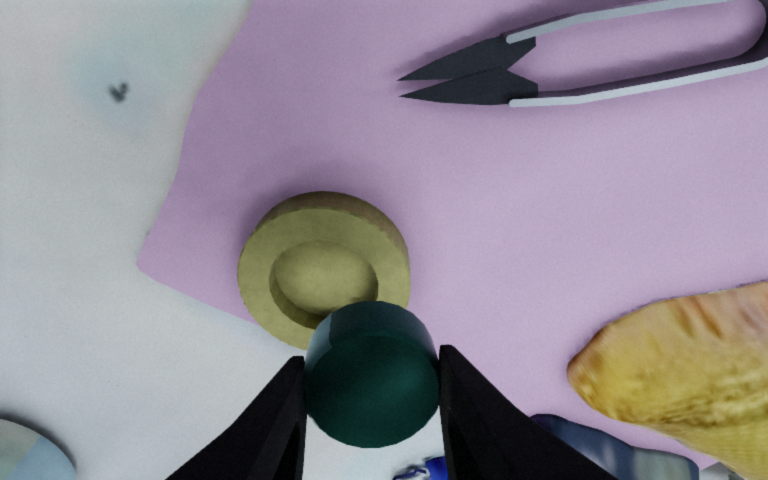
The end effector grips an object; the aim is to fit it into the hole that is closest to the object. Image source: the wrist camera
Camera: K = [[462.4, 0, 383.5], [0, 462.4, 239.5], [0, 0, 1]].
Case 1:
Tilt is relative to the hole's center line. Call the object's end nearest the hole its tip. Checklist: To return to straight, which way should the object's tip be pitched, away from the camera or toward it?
The tip should be pitched 10° toward the camera.
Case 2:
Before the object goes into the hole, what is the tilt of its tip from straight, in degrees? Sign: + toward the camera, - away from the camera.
-10°
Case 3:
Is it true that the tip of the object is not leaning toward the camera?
Yes
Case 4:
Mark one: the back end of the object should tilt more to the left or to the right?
left
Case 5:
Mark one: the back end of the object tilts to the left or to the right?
right
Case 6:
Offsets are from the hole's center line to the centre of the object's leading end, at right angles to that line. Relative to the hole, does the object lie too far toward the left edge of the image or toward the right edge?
It lies too far toward the right edge.
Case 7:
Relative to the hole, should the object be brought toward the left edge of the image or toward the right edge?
It should be brought toward the left edge.
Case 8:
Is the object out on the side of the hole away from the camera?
No
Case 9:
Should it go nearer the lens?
No
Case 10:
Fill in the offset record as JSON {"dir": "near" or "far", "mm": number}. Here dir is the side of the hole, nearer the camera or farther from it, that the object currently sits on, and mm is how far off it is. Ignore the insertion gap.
{"dir": "near", "mm": 6.0}
